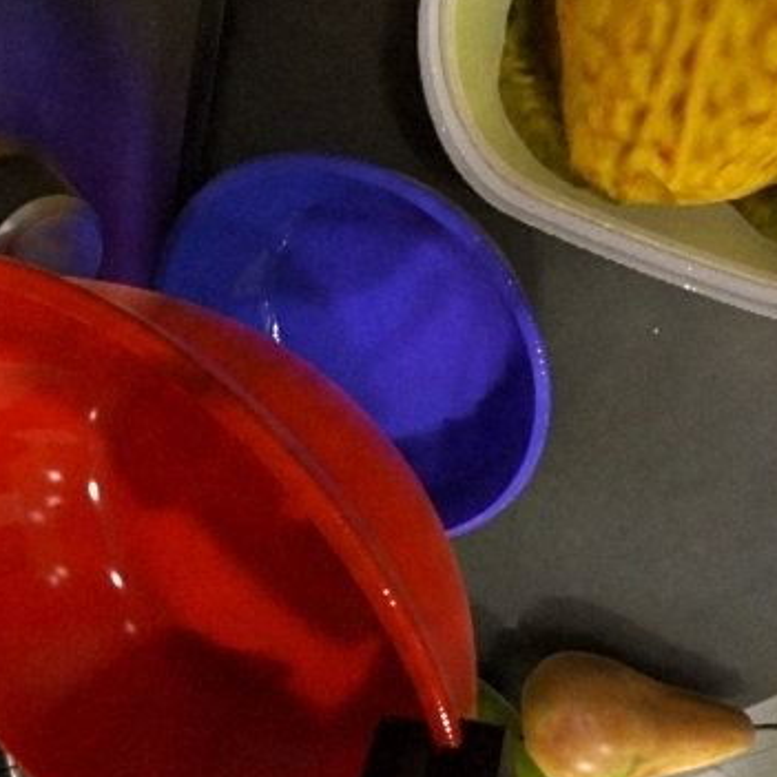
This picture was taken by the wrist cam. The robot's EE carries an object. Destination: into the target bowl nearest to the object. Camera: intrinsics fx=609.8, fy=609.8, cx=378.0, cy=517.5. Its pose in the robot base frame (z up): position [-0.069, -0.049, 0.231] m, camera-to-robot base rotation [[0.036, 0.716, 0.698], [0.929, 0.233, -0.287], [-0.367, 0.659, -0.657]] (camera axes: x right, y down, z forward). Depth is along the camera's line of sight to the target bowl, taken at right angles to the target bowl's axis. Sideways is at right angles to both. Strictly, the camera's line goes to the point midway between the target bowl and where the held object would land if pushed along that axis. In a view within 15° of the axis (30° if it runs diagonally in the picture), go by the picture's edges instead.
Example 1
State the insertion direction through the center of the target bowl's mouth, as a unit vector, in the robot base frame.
[0.00, 0.00, -1.00]
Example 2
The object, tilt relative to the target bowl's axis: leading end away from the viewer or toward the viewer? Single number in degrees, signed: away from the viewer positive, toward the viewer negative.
7
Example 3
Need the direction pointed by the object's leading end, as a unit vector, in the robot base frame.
[0.22, 0.11, -0.97]
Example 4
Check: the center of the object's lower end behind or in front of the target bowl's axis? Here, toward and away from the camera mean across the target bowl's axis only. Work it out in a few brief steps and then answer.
Leading end at [257, 549], target bowl at [336, 389]
Gap along the axis ≈ 80.5 mm
Pushed straight in, it lands at [381, 376]
Its miss has a component of 37.8 px toward the viewer
Scale that way ≈ 2.35 px/mm
Offset = 37.8 / 2.35 = 16.1 mm
Answer: In front
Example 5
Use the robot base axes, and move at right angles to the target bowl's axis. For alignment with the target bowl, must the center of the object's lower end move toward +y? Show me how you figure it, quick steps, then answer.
Move to the right ≈ -9.2 mm, along [0.56, 0.83, 0.00]
Move away from the viewer ≈ 16.1 mm, along [0.83, -0.56, 0.00]
y: -9.2 × 0.83 + 16.1 × -0.56 = -16.7 mm
Answer: No
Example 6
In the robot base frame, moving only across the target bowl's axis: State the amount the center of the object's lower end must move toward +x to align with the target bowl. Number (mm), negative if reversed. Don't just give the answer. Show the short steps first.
Move to the right ≈ -9.2 mm, along [0.56, 0.83, 0.00]
Move away from the viewer ≈ 16.1 mm, along [0.83, -0.56, 0.00]
x: -9.2 × 0.56 + 16.1 × 0.83 = 8.2 mm
Answer: 8.2
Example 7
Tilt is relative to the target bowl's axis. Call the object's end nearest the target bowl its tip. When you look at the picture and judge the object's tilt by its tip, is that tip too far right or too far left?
The tip is too far right.
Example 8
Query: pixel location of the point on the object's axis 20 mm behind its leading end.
[199, 595]
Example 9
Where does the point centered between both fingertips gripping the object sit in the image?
[456, 750]
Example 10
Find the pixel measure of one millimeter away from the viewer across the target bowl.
2.2
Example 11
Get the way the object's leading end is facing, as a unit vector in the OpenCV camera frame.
[0.46, -0.45, 0.76]
